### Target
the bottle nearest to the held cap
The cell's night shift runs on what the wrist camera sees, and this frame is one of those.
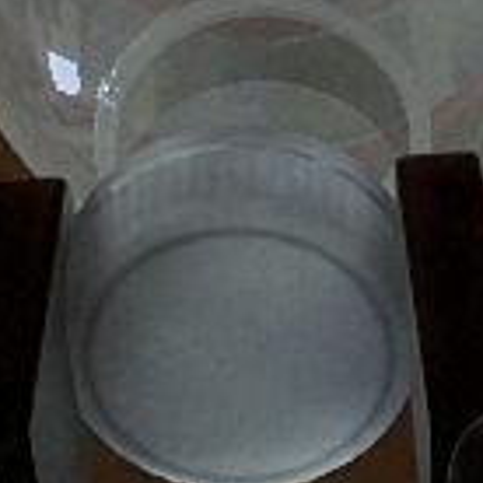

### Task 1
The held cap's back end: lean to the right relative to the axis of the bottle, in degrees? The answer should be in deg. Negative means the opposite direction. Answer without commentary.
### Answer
0
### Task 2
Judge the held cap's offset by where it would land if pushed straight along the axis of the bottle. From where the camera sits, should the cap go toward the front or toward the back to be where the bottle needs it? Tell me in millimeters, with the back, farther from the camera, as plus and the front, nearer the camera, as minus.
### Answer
-2.0 mm
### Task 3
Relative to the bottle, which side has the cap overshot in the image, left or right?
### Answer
Left
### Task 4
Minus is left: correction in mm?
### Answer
1.8 mm
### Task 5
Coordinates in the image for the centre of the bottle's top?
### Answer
(263, 210)
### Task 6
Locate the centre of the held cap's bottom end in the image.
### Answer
(240, 276)
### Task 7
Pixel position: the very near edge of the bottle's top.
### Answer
(264, 78)
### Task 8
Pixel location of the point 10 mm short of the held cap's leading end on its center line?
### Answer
(239, 347)
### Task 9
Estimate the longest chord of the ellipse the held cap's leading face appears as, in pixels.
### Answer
354
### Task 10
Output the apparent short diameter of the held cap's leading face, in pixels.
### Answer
294
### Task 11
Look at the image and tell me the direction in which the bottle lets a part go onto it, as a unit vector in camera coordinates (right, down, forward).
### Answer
[-0.02, -0.56, 0.83]
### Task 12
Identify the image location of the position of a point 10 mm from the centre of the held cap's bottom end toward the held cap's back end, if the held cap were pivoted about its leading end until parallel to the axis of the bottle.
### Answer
(239, 347)
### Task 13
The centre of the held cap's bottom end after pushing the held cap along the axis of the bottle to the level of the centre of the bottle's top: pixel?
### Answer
(241, 230)
